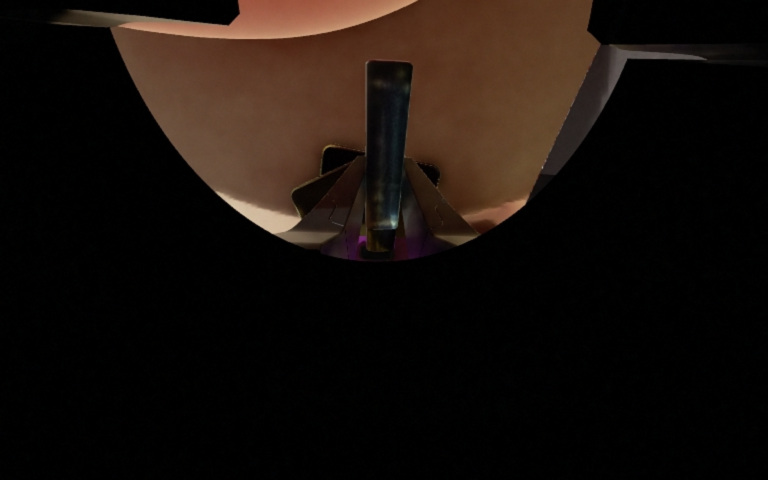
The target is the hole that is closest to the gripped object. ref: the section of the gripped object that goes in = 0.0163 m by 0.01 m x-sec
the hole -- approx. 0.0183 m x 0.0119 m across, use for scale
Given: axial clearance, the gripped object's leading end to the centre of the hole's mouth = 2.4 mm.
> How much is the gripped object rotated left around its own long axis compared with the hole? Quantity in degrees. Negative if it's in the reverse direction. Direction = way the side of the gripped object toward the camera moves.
-5
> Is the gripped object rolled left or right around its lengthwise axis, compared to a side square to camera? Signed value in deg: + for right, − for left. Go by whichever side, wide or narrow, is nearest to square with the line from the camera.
5
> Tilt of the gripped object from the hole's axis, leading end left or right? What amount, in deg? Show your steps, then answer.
Leading end at (380, 247)
50 mm back along its center line: (384, 165)
If it were straight, that would be at (383, 166)
The difference has a component of 0.8 px right
At about 2.15 px/mm, that's 0.8 / 2.15 = 0.4 mm
Its rear end leans asin(0.4 / 50) = 0° that way
Answer: 0 deg
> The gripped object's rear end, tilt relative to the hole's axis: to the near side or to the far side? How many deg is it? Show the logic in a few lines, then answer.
If it were straight, the gripped object would be seen about 49° from end-on
It's seen about 50° from end-on
Its rear end leans 50 - 49 = 1° to the far side, so its leading end points to the near side
Answer: 1 deg to the far side
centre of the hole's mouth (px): (376, 252)
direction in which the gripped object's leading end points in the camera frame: [-0.05, 0.78, 0.62]
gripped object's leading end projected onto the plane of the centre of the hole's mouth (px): (380, 250)
